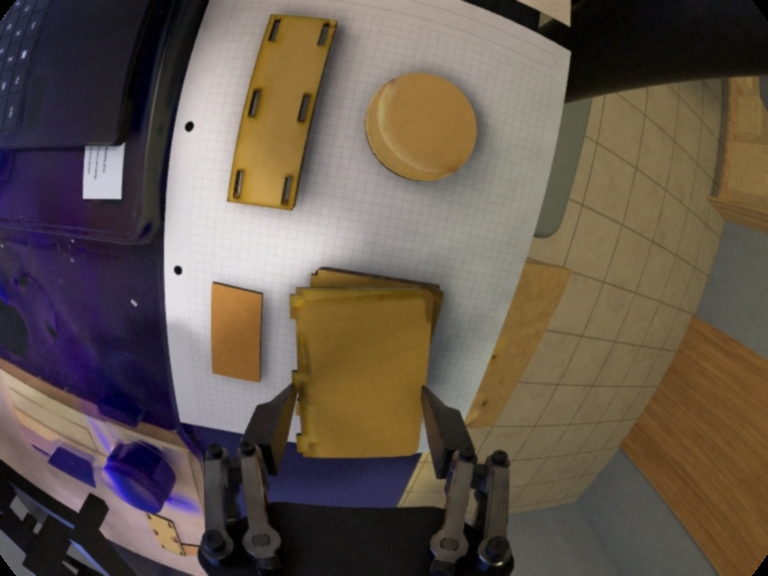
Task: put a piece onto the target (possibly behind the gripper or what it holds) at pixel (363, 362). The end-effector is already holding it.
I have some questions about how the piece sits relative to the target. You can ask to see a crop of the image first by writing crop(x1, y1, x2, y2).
crop(200, 220, 490, 510)
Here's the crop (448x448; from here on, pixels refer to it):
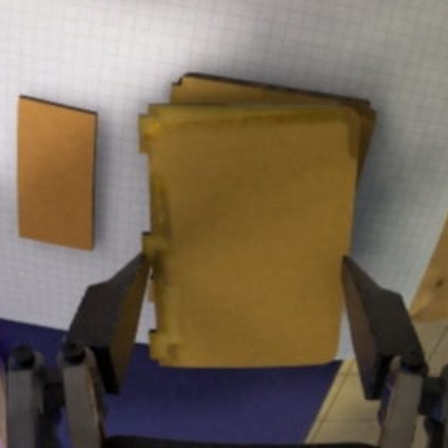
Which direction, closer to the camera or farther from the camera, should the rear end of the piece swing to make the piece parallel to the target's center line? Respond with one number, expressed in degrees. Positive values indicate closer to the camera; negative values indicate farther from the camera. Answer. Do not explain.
-11
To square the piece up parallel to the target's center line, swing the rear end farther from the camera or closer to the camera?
farther
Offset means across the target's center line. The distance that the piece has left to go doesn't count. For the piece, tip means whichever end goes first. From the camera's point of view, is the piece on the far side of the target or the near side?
The far side
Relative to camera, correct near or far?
Near
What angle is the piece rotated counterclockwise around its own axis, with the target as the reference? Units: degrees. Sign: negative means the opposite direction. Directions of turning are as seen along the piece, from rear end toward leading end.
8
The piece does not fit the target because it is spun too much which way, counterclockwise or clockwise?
counterclockwise
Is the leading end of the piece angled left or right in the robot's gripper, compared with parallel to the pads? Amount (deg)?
Unclear from this view: somewhere between 28° left and 16° right. I'd look again from closer, or from another side.
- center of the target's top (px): (252, 220)
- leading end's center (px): (246, 249)
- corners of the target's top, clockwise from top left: (172, 73), (381, 108), (313, 325), (146, 307)
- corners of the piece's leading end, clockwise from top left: (140, 99), (359, 106), (334, 360), (152, 360)
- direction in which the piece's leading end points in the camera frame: [-0.10, -0.16, 0.98]
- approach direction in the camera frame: [-0.11, -0.34, 0.94]
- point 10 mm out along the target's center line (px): (253, 235)
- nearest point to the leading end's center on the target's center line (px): (254, 241)
